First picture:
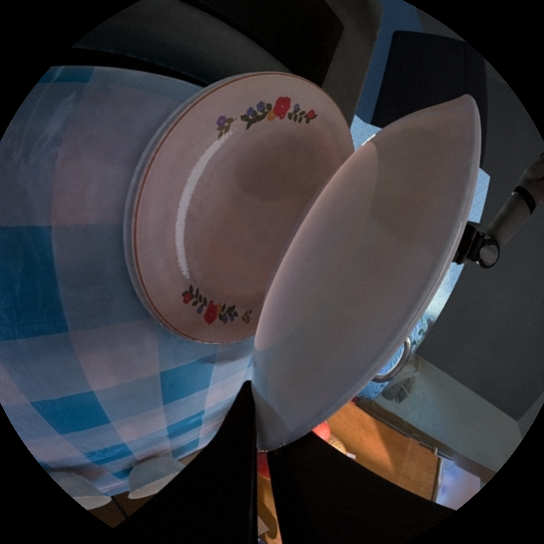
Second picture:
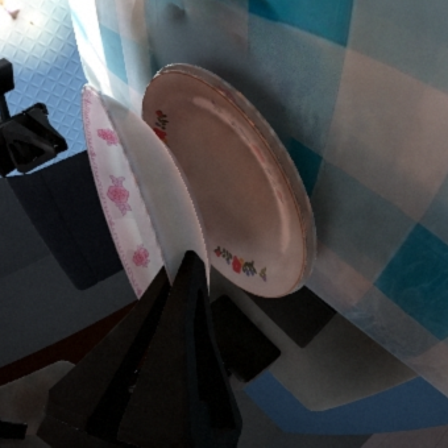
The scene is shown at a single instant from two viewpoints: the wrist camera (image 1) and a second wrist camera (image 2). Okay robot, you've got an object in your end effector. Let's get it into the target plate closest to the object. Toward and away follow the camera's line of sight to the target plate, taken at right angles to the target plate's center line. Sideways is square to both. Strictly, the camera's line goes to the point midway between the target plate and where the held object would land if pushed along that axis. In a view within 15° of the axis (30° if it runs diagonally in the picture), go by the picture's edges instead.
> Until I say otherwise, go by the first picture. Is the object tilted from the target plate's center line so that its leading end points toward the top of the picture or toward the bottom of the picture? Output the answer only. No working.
Up
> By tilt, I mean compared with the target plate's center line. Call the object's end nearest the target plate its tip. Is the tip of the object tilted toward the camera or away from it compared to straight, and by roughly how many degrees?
Toward the camera, 9°
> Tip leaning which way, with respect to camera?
Toward the camera.
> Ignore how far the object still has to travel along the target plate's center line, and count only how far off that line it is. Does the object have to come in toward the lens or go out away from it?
in
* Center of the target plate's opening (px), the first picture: (285, 231)
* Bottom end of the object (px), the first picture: (326, 249)
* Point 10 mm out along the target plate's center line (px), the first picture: (298, 237)
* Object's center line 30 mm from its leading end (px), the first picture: (374, 279)
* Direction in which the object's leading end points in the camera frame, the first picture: [-0.75, -0.52, 0.40]
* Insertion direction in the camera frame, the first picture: [-0.70, -0.46, 0.55]
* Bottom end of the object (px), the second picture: (171, 210)
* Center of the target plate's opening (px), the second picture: (207, 191)
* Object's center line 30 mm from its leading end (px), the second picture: (127, 225)
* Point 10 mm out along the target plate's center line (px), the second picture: (195, 198)
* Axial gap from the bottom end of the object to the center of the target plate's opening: 28 mm
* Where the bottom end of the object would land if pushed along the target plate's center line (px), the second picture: (205, 191)
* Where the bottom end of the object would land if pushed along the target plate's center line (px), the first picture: (287, 230)
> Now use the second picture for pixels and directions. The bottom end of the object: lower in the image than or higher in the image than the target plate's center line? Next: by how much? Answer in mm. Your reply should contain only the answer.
Higher, 1 mm
